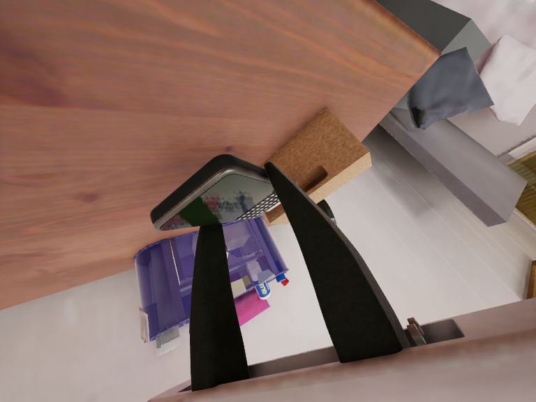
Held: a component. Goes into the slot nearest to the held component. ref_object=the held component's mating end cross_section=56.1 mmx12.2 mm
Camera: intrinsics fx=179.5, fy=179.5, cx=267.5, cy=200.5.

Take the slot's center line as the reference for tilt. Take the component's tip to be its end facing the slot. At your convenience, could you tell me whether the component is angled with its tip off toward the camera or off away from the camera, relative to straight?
Away
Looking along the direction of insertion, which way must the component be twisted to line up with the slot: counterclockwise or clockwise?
counterclockwise
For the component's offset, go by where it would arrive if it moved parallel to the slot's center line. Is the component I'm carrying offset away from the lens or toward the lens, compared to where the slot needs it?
It's offset away from the lens.
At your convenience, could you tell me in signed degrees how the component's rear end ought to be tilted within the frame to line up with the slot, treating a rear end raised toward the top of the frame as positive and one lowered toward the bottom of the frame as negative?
+5°
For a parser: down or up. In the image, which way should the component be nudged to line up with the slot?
up
